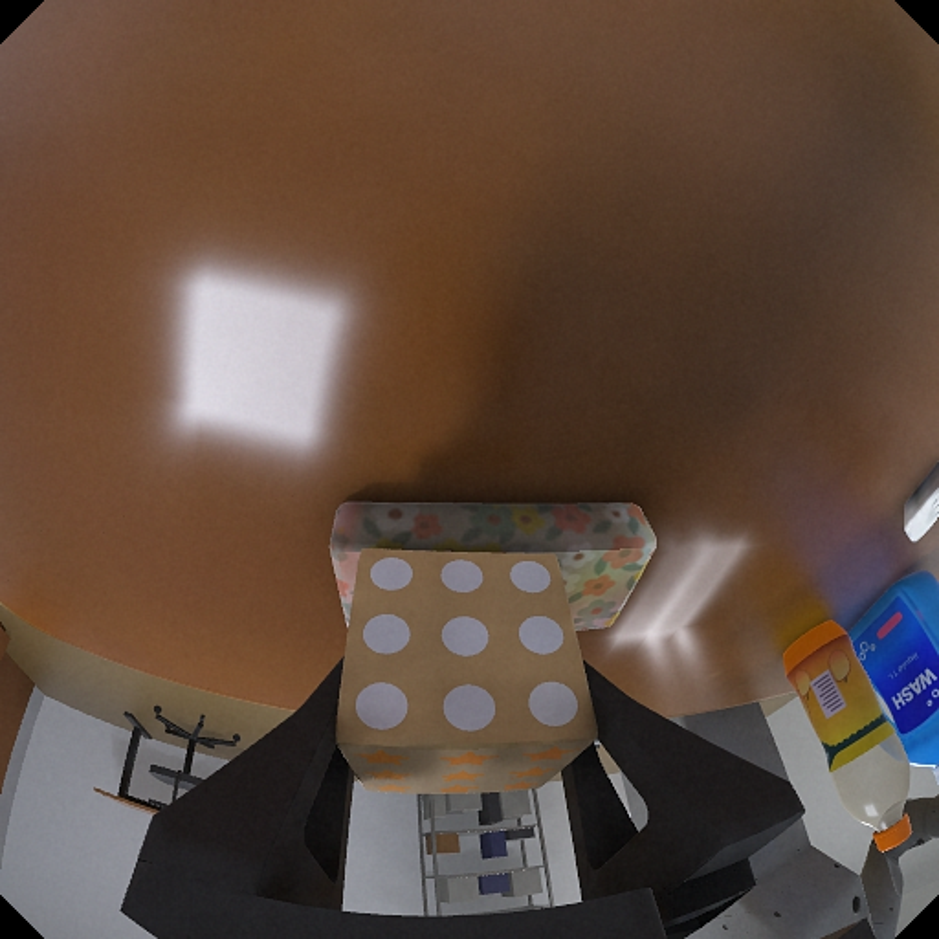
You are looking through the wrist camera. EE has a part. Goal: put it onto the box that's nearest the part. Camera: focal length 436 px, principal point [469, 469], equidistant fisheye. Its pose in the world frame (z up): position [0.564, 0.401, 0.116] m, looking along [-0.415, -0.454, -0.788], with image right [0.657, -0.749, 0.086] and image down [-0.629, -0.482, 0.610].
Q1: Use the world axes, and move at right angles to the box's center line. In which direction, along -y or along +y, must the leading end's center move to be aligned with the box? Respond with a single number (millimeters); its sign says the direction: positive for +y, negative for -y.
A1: -15.4
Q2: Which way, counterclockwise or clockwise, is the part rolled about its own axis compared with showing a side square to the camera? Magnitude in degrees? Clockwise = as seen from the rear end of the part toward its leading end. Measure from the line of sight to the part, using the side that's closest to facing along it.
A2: clockwise, 5°
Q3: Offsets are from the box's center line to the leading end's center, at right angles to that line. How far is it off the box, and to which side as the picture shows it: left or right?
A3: 14.1 mm to the left
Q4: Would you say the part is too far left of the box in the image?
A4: Yes
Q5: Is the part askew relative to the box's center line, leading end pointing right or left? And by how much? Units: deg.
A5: right, 2°
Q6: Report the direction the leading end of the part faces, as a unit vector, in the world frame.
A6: [0.02, -0.03, -1.00]
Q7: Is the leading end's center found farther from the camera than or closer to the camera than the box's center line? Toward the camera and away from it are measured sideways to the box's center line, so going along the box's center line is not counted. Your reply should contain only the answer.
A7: closer
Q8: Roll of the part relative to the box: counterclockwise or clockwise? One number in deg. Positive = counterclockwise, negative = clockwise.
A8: 0
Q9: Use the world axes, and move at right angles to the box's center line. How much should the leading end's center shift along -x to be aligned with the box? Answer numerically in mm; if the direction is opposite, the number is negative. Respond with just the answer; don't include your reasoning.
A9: -4.6
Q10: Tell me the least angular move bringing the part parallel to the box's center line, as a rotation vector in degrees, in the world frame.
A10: [2, 1, 0]
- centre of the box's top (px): [496, 599]
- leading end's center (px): [453, 606]
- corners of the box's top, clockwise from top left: [328, 546], [661, 542], [612, 629], [349, 638]
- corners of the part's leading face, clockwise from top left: [360, 545], [557, 550], [521, 647], [373, 645]
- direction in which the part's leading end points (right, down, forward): [-0.05, -0.61, 0.79]
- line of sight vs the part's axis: 55°
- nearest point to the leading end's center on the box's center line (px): [498, 614]
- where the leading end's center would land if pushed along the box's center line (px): [452, 590]
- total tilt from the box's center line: 2°
